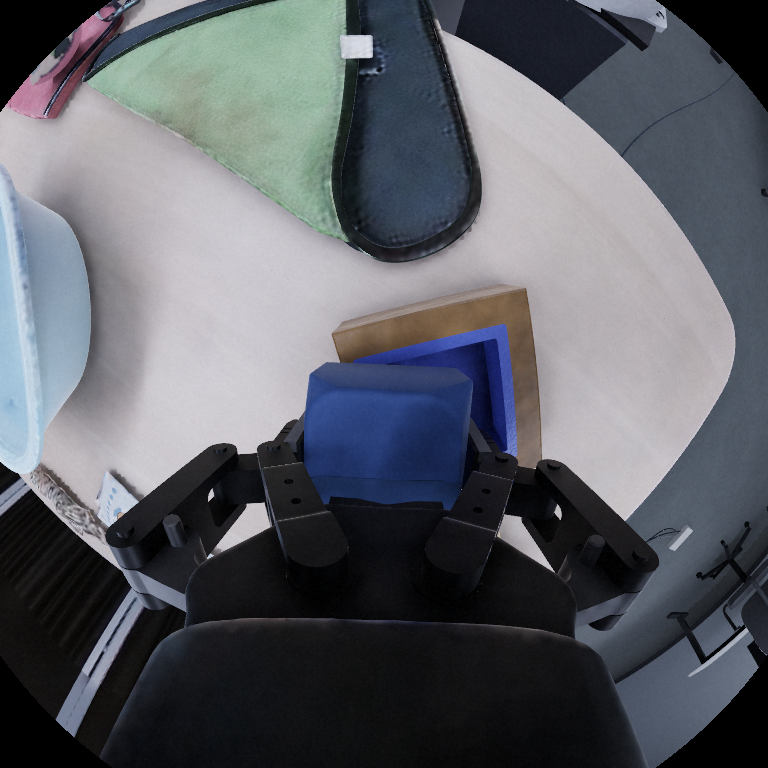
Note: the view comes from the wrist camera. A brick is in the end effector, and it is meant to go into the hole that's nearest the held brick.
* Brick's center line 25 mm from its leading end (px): (387, 449)

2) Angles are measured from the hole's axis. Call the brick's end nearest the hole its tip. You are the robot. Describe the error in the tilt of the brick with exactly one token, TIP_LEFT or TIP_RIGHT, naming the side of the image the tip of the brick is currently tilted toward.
TIP_LEFT

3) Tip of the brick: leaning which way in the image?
Left
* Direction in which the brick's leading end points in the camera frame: [0.02, -0.20, 0.98]
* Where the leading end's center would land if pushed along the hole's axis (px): (388, 422)

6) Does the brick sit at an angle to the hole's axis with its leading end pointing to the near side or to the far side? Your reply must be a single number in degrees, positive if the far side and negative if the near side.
8
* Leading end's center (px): (388, 429)

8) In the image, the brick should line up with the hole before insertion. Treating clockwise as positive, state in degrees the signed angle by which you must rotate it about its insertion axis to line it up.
-17°

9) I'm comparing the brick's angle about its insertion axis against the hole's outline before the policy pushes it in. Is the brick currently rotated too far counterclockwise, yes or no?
No.
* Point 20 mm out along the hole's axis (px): (451, 432)
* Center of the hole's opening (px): (445, 413)
